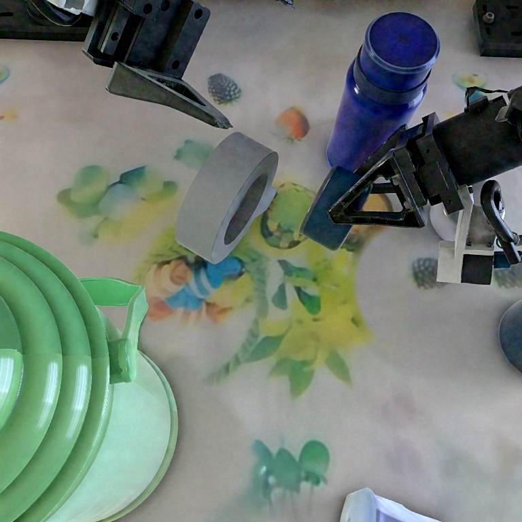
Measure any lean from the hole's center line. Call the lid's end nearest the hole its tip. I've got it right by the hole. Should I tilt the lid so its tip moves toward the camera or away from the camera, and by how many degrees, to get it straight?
Tip away from the camera, 3°

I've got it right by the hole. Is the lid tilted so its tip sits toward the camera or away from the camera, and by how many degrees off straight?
Tip toward the camera, 3°

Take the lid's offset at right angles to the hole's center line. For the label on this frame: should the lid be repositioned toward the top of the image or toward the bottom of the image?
Bottom

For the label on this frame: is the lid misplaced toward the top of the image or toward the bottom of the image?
Top
